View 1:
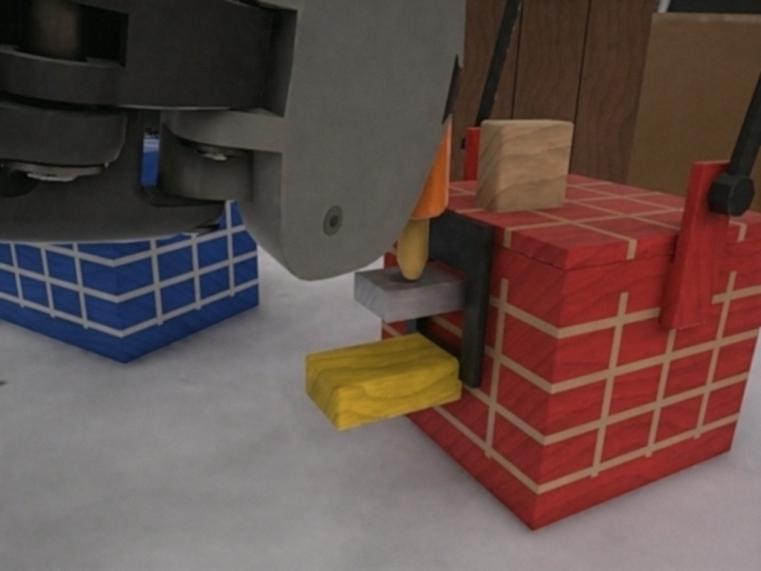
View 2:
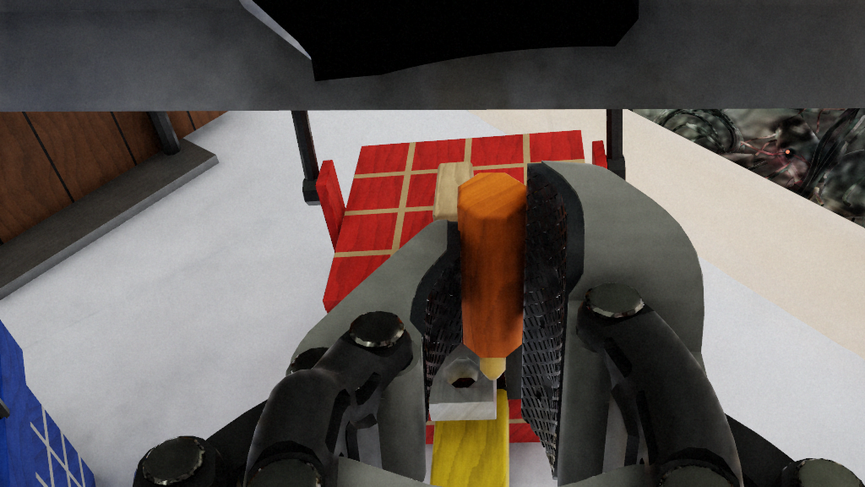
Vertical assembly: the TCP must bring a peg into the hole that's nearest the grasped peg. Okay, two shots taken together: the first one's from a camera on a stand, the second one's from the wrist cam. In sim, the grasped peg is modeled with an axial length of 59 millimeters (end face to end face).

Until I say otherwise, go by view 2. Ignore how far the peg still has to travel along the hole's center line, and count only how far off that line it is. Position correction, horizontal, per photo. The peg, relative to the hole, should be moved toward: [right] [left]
Left
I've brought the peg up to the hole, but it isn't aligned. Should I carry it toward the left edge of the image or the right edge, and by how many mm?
The left edge, 7.3 mm
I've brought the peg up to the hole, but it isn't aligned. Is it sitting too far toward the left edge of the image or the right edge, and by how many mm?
The right edge, 7.3 mm
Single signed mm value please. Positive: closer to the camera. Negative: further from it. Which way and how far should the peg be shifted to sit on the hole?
-4.2
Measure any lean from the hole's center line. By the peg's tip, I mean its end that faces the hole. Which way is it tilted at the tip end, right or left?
left
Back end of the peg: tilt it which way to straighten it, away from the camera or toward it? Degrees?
Away from the camera, 5°
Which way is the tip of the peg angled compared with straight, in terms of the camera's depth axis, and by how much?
Away from the camera, 5°
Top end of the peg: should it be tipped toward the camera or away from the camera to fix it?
away
